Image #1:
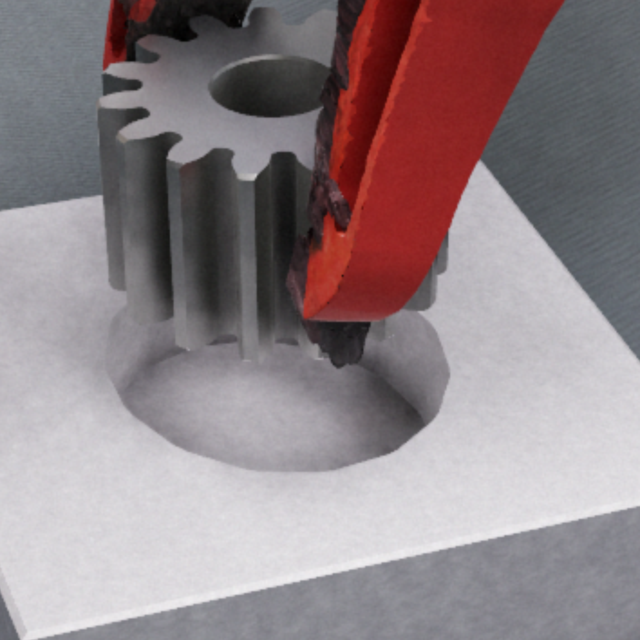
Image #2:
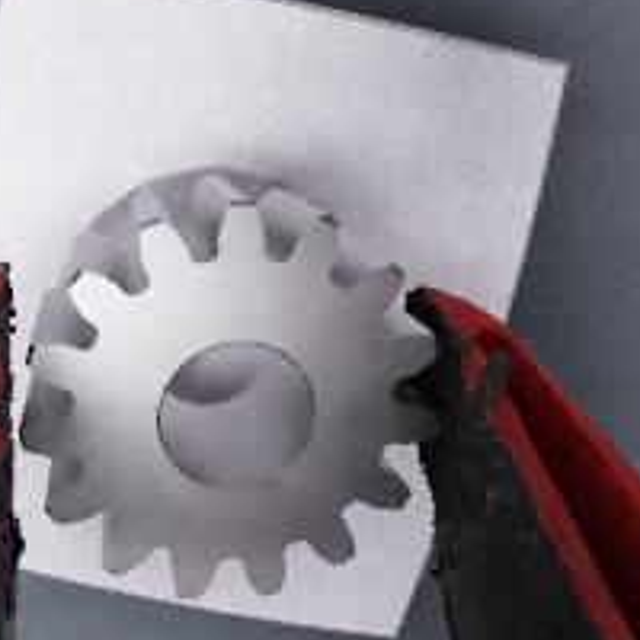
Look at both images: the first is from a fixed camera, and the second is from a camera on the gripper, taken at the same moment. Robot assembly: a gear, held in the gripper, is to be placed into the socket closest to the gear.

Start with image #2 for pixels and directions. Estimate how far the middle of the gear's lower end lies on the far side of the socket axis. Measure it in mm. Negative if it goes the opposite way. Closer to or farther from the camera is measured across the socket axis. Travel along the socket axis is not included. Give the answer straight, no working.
-2.2
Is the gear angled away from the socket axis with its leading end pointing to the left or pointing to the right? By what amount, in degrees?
Left, 6°
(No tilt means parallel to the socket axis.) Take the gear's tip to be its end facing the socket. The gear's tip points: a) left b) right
a
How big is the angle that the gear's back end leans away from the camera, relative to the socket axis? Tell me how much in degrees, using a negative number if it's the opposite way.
-2
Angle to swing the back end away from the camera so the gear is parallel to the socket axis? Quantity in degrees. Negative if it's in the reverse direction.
+2
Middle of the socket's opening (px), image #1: [277, 357]
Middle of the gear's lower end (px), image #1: [277, 267]
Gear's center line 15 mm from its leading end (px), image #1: [275, 163]
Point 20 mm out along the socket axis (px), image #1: [289, 233]
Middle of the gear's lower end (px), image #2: [207, 347]
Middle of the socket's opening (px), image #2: [214, 326]
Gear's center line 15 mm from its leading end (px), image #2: [223, 384]
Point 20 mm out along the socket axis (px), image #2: [215, 374]
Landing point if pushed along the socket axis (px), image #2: [207, 311]
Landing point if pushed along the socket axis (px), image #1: [267, 366]
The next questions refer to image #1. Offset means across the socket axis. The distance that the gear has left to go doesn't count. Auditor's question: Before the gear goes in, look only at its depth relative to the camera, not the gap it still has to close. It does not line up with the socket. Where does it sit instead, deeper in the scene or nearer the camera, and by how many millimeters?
Nearer the camera, 2.1 mm
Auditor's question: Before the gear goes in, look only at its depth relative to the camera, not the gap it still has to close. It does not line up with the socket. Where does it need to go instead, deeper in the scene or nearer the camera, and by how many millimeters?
Deeper in the scene, 2.1 mm
